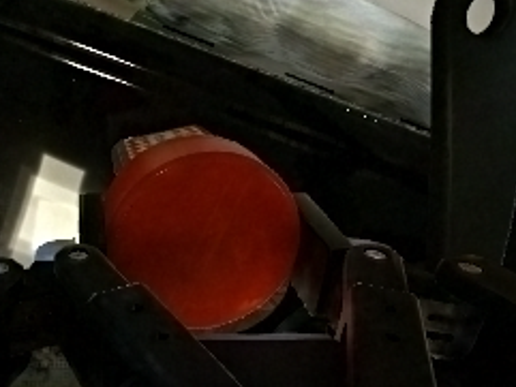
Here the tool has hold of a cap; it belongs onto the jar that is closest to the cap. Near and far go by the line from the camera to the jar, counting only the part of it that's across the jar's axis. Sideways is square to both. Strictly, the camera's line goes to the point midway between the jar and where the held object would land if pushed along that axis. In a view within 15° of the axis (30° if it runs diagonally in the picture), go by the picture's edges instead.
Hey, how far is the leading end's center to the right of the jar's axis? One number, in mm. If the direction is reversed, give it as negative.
-0.4
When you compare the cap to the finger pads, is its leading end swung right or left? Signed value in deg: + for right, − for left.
-3
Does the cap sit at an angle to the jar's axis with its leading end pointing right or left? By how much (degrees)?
0 degrees
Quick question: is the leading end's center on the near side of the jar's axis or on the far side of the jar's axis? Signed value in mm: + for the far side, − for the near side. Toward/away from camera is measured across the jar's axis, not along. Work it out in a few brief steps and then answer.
Leading end at (188, 221), jar at (219, 273)
Gap along the axis ≈ 8.2 mm
Pushed straight on, it lands at (183, 213)
Its miss has a component of 69.6 px to the near side
Scale that way ≈ 2.7 px/mm
Offset = 69.6 / 2.7 = 25.8 mm
Final answer: -25.8
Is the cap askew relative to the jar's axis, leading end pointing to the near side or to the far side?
Near side
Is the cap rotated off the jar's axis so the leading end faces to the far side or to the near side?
Near side
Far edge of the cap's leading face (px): (225, 286)
